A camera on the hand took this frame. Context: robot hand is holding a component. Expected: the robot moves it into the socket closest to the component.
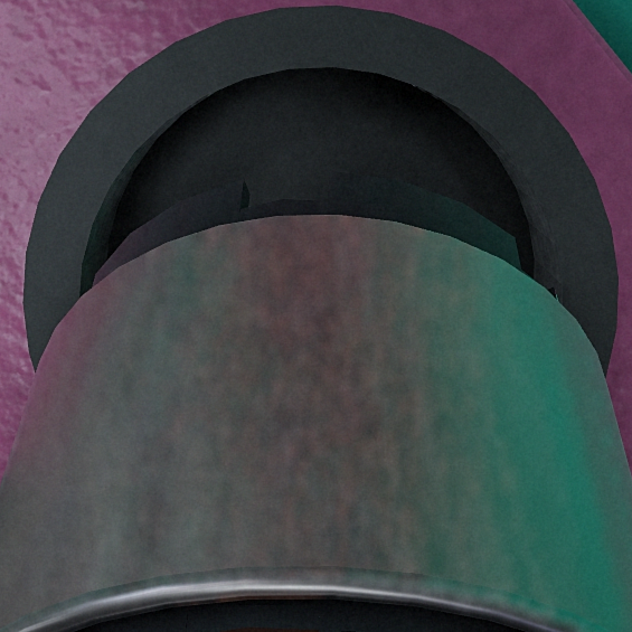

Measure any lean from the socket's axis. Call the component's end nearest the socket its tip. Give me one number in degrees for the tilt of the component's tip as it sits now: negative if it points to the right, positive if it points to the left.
-2°

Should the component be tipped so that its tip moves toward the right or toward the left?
Its tip should move toward the left.

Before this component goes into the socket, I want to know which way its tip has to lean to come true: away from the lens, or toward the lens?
Away from the lens
